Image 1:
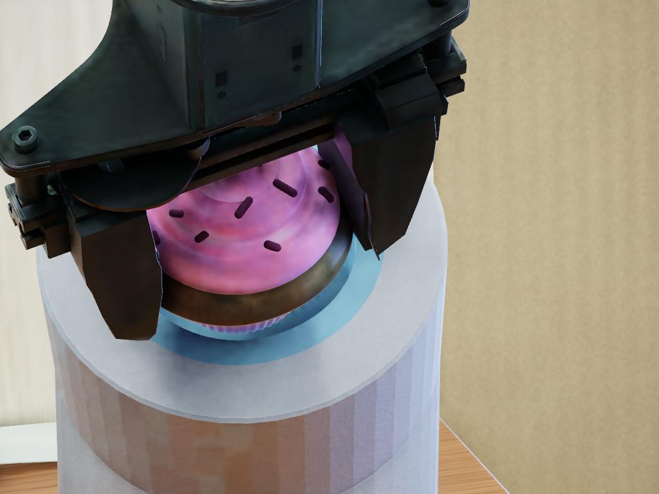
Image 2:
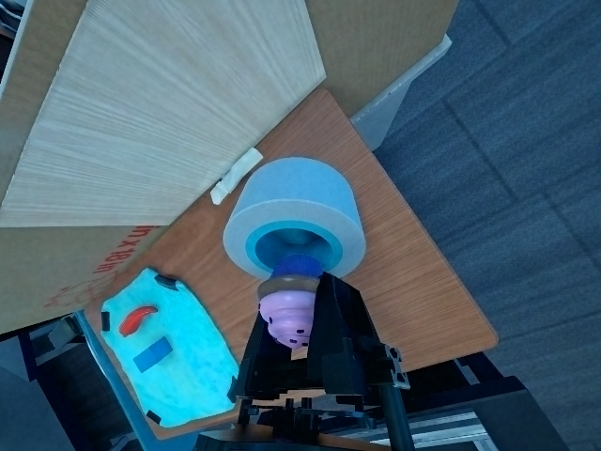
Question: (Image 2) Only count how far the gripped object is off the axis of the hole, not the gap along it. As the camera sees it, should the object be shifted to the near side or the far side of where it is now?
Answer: the near side

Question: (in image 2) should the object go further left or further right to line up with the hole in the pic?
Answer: further left
